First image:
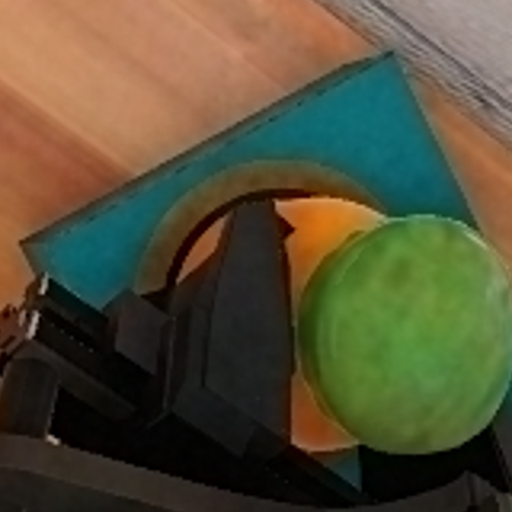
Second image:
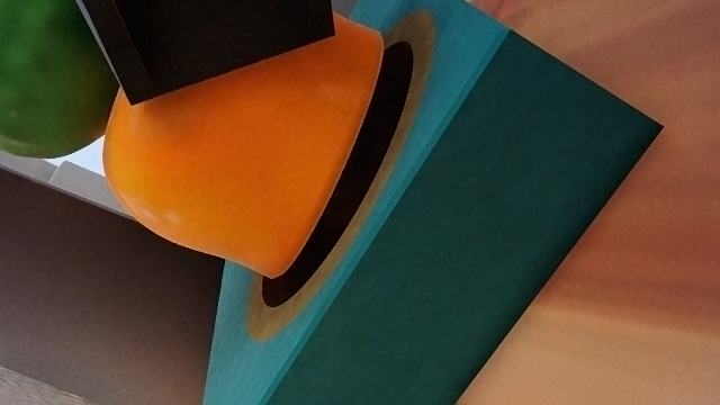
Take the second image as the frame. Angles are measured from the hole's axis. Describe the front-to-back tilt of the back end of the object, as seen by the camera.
Leaning away from the camera
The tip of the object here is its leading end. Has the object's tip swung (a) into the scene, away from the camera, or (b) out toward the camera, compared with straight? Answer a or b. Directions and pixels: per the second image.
b
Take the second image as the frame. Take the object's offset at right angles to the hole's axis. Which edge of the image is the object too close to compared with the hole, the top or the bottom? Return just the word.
top
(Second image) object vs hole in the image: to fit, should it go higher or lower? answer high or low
low
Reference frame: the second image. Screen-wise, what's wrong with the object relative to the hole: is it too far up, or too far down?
It's too far up on the screen.
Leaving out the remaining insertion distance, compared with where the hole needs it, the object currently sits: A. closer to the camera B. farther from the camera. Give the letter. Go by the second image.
A
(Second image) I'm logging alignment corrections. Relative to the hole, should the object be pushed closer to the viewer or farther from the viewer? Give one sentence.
It should be pushed farther from the viewer.
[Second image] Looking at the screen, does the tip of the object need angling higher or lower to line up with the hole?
Lower
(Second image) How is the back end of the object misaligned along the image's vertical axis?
Tilted down
